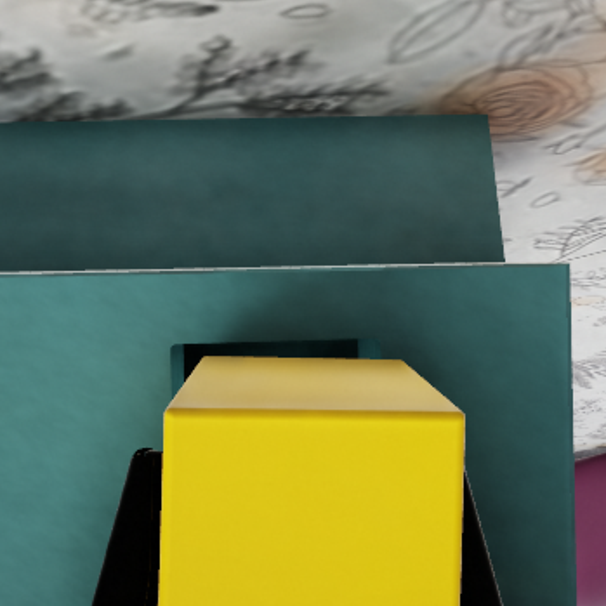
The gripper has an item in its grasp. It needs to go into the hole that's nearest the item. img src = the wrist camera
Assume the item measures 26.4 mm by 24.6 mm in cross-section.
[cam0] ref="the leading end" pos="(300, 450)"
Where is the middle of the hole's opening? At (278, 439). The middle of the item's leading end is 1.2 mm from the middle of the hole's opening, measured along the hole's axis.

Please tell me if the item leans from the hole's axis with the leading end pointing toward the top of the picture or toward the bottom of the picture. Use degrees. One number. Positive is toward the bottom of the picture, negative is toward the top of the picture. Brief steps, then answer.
Leading end at (300, 450)
50 mm back along its center line: (313, 551)
If it were straight, that would be at (330, 548)
The difference has a component of 3.3 px toward the bottom of the picture
At about 11.52 px/mm, that's 3.3 / 11.52 = 0.3 mm
Its tail end leans asin(0.3 / 50) = 0° that way
Final answer: 0
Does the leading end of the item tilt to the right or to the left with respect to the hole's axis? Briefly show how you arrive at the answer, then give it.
Leading end at (300, 450)
50 mm back along its center line: (313, 551)
If it were straight, that would be at (330, 548)
The difference has a component of 16.5 px to the left
At about 11.5 px/mm, that's 16.5 / 11.5 = 1.4 mm
Its tail end leans asin(1.4 / 50) = 2° that way, so its leading end points to the right
Final answer: right
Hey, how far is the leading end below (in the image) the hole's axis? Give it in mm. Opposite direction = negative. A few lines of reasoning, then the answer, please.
Leading end at (300, 450), hole at (278, 439)
Gap along the axis ≈ 1.2 mm
Pushed straight in, it lands at (300, 449)
Its miss has a component of 10.5 px toward the bottom of the picture
Scale that way ≈ 7.56 px/mm
Offset = 10.5 / 7.56 = 1.4 mm
Final answer: 1.4
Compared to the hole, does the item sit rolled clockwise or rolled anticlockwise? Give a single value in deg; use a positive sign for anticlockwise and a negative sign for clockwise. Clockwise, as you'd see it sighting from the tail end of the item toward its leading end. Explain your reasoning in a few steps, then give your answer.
Across its leading end, its midline runs from (199, 449) to (400, 451)
Matched to the hole, that would run from (199, 454) to (400, 446)
So it's rolled about 3° clockwise
Final answer: -3
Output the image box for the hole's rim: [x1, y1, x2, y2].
[170, 338, 384, 542]
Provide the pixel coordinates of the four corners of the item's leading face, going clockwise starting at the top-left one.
(202, 355), (403, 359), (397, 544), (196, 544)
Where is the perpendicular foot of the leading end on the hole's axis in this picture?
(279, 440)
